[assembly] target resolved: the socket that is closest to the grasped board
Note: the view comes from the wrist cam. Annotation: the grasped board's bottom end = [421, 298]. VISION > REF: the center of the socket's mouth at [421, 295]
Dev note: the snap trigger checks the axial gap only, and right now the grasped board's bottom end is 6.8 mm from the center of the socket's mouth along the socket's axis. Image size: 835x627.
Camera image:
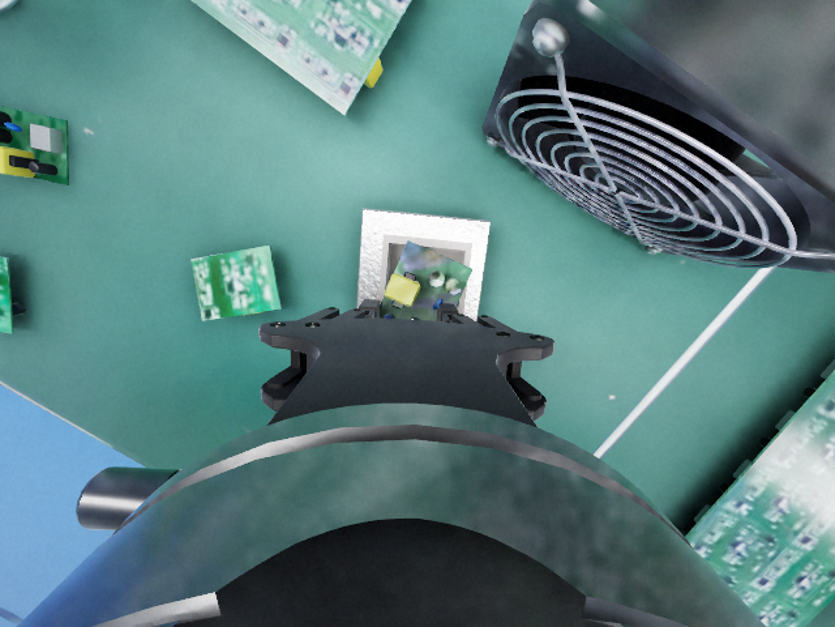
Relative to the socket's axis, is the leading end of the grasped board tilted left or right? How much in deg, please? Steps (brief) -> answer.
Leading end at [421, 298]
10 mm back along its center line: [422, 300]
If it were straight, that would be at [420, 302]
The difference has a component of 2.0 px right
At about 2.06 px/mm, that's 2.0 / 2.06 = 1.0 mm
Its back end leans asin(1.0 / 10) = 6° that way, so its leading end points left
=> left, 6 degrees
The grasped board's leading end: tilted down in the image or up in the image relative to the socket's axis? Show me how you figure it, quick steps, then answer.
Leading end at [421, 298]
10 mm back along its center line: [422, 300]
If it were straight, that would be at [420, 302]
The difference has a component of 2.2 px up in the image
At about 2.03 px/mm, that's 2.2 / 2.03 = 1.1 mm
Its back end leans asin(1.1 / 10) = 6° that way, so its leading end points down in the image
=> down
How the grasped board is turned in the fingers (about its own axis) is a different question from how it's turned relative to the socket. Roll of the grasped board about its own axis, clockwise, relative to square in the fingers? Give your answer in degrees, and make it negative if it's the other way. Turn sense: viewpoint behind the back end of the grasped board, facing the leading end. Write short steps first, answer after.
Across its leading end, its midline runs from [403, 340] to [440, 254]
Square in the fingers, that would run from [418, 344] to [424, 250]
So it's rolled about 20° clockwise
=> 20
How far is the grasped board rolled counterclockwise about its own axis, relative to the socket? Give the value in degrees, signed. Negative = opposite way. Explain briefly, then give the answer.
Across its leading end, its midline runs from [403, 340] to [440, 254]
Matched to the socket, that would run from [416, 344] to [426, 251]
So it's rolled about 18° clockwise
=> -18
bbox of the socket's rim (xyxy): [381, 242, 465, 346]
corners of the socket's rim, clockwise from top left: [388, 242], [465, 250], [453, 346], [381, 338]
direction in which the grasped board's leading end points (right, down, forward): [-0.02, -0.12, 0.99]
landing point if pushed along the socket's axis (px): [422, 295]
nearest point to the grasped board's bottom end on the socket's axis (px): [421, 298]
